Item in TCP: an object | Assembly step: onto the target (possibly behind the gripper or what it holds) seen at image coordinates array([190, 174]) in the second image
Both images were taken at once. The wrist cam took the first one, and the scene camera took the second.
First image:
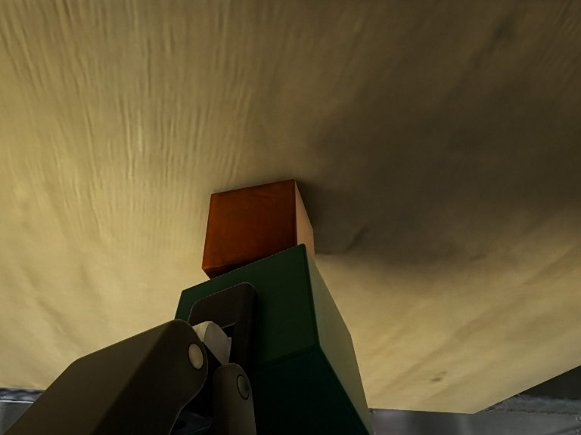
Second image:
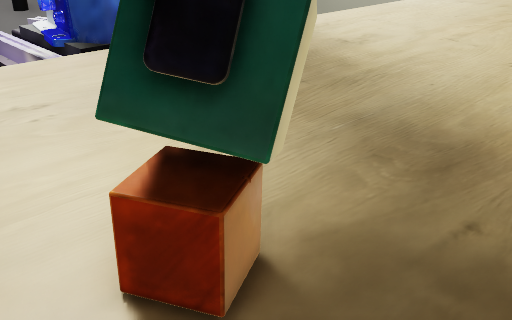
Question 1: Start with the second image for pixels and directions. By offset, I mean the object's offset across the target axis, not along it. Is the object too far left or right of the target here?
right

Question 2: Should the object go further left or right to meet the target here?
left

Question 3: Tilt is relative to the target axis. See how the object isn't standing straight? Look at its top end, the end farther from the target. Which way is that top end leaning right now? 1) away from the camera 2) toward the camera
1

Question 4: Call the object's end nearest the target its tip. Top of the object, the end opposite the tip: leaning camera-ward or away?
Away

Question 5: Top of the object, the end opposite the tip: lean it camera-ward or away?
Camera-ward

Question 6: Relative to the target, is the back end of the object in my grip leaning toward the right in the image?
Yes

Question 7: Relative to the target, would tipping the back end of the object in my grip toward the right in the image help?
No

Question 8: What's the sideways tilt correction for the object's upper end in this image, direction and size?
Left, 16°
